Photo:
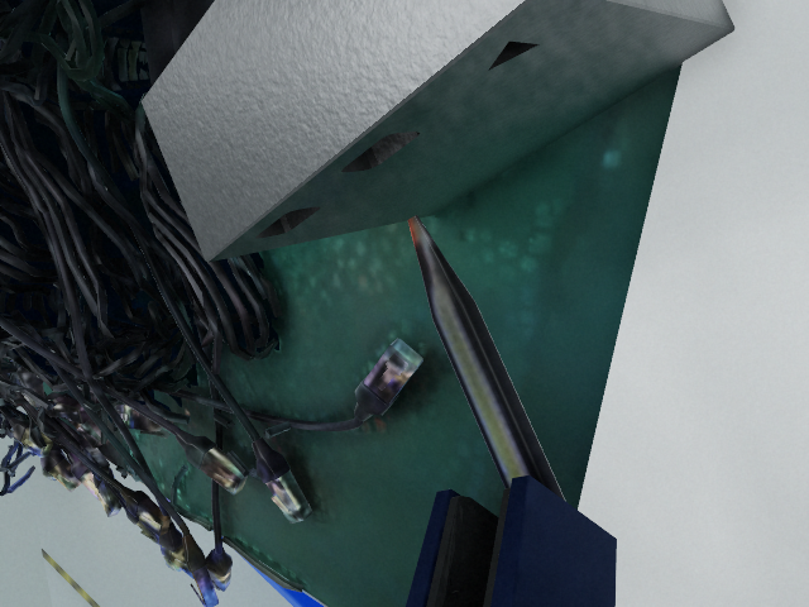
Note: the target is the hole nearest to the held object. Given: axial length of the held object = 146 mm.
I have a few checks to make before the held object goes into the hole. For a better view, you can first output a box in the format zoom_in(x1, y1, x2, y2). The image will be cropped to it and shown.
zoom_in(260, 130, 540, 410)
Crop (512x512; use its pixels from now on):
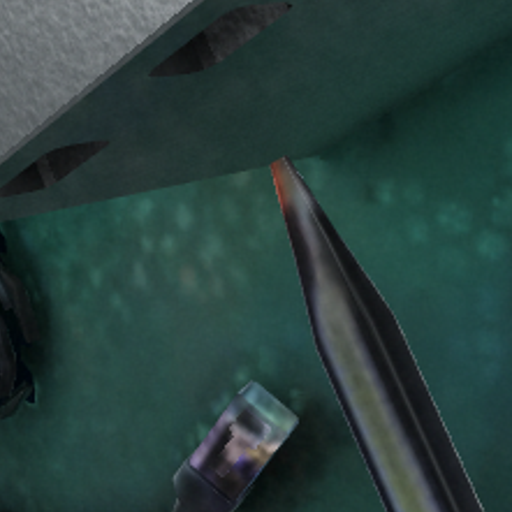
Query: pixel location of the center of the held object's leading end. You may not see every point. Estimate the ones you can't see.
(278, 160)
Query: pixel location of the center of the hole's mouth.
(219, 41)
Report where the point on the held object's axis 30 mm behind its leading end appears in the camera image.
(390, 412)
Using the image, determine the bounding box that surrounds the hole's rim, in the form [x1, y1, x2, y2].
[139, 1, 301, 79]
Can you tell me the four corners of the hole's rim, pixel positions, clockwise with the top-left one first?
(139, 79), (234, 5), (301, 1), (206, 71)
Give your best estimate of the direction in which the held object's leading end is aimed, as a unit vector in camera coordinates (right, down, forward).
[-0.40, -0.91, 0.04]
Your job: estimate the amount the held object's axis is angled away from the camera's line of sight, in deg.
81°
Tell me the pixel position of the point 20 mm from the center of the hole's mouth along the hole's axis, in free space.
(294, 217)
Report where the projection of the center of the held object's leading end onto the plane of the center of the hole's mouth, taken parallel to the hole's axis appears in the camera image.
(233, 55)
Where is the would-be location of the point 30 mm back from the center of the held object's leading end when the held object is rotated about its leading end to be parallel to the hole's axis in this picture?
(387, 414)
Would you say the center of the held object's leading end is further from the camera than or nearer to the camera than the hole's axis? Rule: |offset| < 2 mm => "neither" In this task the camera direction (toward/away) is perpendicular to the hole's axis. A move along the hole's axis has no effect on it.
further
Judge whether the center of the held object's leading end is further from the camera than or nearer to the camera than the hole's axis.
further
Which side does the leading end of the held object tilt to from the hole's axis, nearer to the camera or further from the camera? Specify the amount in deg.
nearer, 1°
